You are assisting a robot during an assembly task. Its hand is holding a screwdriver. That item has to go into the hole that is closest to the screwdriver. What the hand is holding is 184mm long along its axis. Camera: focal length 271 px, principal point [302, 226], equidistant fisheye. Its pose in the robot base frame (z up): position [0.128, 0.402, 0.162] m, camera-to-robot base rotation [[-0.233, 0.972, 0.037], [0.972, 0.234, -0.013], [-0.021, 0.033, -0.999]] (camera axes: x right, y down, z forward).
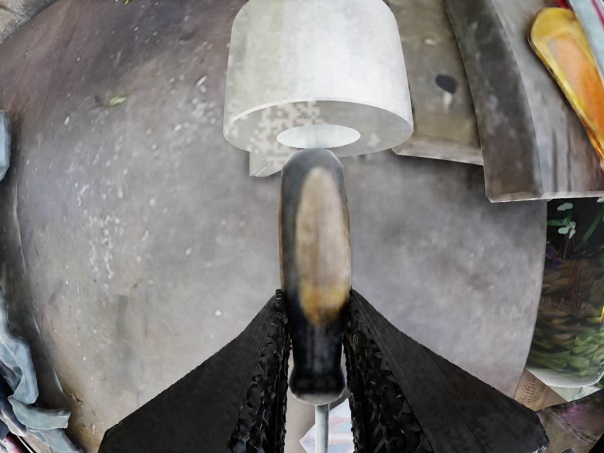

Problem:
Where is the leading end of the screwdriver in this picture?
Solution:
[312, 152]

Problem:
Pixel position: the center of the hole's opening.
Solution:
[318, 138]

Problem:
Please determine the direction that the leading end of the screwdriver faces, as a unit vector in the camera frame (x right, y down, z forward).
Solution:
[-0.02, -1.00, 0.07]

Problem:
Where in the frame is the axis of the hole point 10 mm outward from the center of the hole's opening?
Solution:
[319, 169]

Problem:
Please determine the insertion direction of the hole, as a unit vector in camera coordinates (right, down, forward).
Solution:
[-0.01, -1.00, -0.03]

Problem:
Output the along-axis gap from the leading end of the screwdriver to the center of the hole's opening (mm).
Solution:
2.1 mm

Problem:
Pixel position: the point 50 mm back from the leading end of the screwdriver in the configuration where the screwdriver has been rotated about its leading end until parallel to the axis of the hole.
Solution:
[313, 294]

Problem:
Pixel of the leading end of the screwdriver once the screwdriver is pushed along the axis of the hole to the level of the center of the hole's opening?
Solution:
[311, 146]

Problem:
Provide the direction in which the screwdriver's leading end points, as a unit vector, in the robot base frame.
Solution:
[-0.96, -0.25, -0.11]

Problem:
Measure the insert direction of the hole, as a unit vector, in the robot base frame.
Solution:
[-0.97, -0.25, 0.00]

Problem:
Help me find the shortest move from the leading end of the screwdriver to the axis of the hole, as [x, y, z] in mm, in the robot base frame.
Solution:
[-0.5, 1.9, 10.5]

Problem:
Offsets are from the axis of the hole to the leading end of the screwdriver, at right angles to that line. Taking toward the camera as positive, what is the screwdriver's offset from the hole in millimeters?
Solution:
-10.4 mm

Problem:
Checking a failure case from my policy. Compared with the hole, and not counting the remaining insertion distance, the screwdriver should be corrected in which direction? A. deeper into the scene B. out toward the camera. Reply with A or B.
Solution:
B

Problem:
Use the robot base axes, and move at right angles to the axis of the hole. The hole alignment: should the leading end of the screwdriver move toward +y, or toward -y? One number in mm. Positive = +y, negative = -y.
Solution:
+1.9

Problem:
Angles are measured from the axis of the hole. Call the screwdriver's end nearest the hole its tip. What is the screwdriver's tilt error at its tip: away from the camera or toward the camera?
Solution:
The tip is off by 6° away from the camera.
